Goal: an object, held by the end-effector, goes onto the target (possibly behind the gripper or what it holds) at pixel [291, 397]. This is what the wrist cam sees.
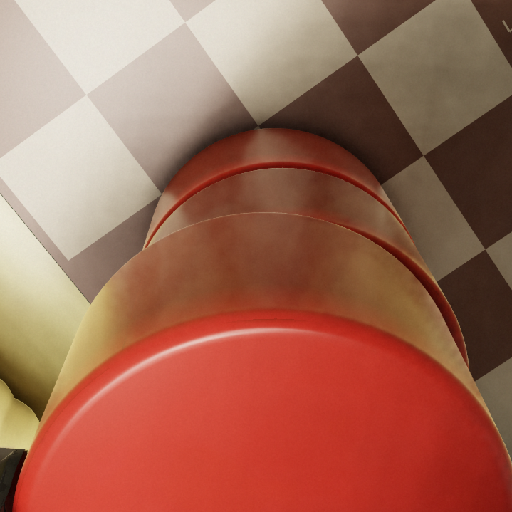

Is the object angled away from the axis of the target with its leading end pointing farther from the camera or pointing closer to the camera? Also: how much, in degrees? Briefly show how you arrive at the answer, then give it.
Leading end at (263, 394)
20 mm back along its center line: (266, 470)
If it were straight, that would be at (268, 466)
The difference has a component of 3.7 px farther from the camera
At about 7.36 px/mm, that's 3.7 / 7.36 = 0.5 mm
Its rear end leans asin(0.5 / 20) = 1° that way, so its leading end points closer to the camera
So: 1 deg closer
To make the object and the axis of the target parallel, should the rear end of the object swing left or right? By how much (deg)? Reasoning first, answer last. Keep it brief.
Leading end at (263, 394)
20 mm back along its center line: (266, 470)
If it were straight, that would be at (268, 466)
The difference has a component of 1.8 px left
At about 8.31 px/mm, that's 1.8 / 8.31 = 0.2 mm
Its rear end leans asin(0.2 / 20) = 1° that way, so its leading end points right
So: 1 deg right
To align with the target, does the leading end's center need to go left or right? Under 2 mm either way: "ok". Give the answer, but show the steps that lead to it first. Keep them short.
Leading end at (263, 394), target at (291, 397)
Gap along the axis ≈ 8.3 mm
Pushed straight on, it lands at (262, 369)
Its miss has a component of 27.1 px left
Scale that way ≈ 6.77 px/mm
Offset = 27.1 / 6.77 = 4.0 mm
So: Right
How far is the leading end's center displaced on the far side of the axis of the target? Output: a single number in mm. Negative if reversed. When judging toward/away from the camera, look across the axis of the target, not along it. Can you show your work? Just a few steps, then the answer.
Leading end at (263, 394), target at (291, 397)
Gap along the axis ≈ 8.3 mm
Pushed straight on, it lands at (262, 369)
Its miss has a component of 30.0 px closer to the camera
Scale that way ≈ 6.17 px/mm
Offset = 30.0 / 6.17 = 4.9 mm
So: -4.9
